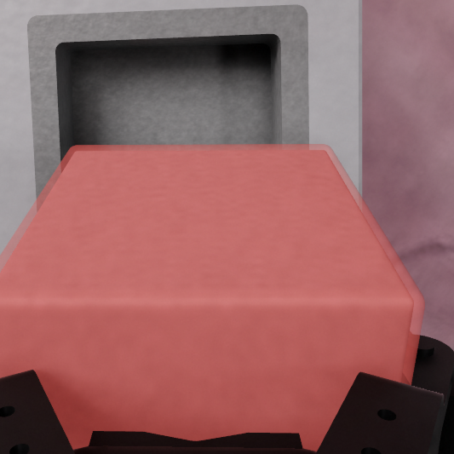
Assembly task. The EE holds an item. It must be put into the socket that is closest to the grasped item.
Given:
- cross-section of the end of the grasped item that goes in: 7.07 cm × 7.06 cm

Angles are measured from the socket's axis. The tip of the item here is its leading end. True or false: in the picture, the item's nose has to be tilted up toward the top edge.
False
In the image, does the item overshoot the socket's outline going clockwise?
Yes.
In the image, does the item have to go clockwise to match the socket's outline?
No.
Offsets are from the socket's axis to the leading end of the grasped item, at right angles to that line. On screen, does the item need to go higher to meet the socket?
Yes
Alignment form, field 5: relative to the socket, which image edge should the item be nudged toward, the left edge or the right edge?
Left edge
